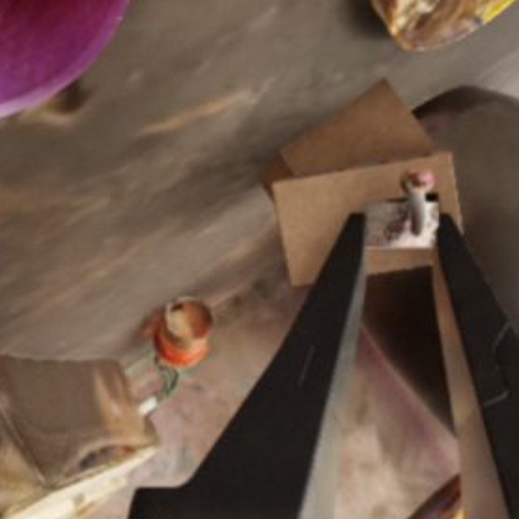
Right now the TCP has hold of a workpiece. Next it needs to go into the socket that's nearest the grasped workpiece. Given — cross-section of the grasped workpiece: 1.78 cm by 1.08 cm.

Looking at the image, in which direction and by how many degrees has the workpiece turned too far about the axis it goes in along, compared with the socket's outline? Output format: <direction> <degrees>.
clockwise 10
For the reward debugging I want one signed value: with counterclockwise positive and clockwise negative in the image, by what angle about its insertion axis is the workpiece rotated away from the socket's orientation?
-10°
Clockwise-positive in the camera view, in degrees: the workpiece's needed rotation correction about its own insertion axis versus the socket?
-10°
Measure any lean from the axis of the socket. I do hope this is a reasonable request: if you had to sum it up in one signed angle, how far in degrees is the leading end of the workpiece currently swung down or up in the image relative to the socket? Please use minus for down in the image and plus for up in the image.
-13°
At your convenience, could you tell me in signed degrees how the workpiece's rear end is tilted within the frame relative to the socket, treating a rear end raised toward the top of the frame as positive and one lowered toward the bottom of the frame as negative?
+13°
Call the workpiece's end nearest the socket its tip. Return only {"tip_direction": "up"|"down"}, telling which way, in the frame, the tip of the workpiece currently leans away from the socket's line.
{"tip_direction": "down"}
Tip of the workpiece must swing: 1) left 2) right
2
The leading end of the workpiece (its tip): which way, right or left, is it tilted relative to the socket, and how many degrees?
Left, 3°
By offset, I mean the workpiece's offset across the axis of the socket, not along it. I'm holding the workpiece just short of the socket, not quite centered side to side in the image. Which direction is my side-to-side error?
Leftward.
